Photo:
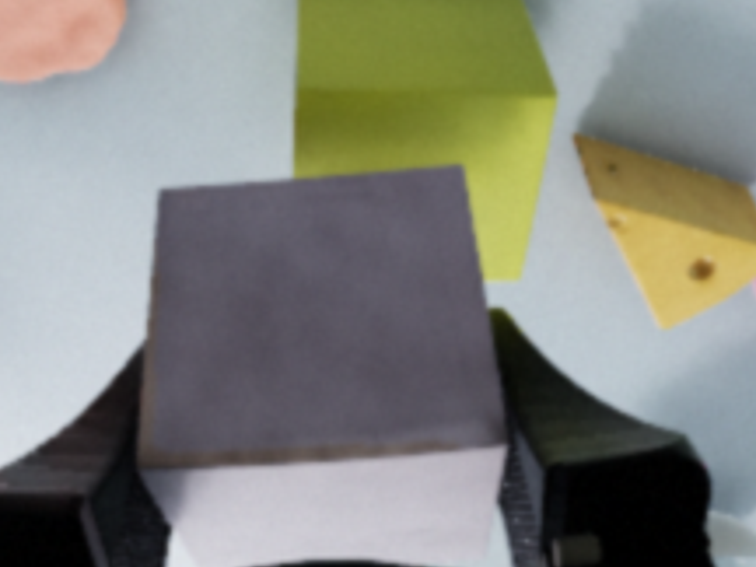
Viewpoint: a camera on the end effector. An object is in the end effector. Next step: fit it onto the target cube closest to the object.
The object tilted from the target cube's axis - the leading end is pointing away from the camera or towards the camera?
towards
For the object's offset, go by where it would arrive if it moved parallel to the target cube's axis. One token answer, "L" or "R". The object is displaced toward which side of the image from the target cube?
L
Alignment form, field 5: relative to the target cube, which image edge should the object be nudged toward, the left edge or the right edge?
Right edge
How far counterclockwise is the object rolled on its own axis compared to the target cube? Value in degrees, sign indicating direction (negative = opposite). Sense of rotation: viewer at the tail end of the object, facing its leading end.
7
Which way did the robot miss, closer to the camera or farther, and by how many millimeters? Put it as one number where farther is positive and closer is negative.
-4.7 mm
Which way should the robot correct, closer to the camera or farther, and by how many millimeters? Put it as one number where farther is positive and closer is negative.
+4.7 mm
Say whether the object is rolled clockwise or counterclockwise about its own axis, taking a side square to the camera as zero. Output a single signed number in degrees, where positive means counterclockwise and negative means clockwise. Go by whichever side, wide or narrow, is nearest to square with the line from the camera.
3
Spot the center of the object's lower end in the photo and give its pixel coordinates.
(322, 264)
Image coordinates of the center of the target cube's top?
(418, 195)
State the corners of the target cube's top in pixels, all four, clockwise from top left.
(293, 88), (561, 93), (521, 284), (290, 282)
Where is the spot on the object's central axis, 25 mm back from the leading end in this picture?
(326, 364)
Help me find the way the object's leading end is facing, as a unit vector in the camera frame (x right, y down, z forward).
[-0.02, -0.67, 0.74]
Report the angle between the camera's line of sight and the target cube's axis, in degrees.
40
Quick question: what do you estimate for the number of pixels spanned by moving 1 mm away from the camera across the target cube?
3.2
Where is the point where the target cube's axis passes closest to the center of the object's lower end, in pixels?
(428, 272)
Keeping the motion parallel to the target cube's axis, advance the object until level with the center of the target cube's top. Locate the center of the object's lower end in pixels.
(321, 187)
